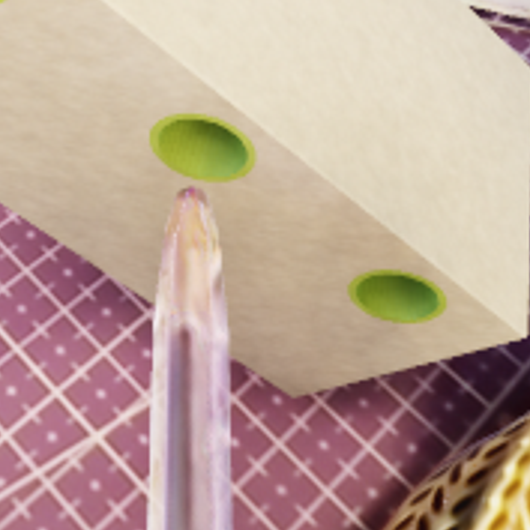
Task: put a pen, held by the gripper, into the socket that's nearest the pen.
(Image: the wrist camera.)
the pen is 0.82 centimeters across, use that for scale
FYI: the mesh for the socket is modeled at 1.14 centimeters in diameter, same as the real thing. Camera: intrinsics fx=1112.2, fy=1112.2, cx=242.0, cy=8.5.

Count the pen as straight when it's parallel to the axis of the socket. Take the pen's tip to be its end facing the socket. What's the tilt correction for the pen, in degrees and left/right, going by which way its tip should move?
13° right
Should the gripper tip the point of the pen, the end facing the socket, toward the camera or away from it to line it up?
Away from it
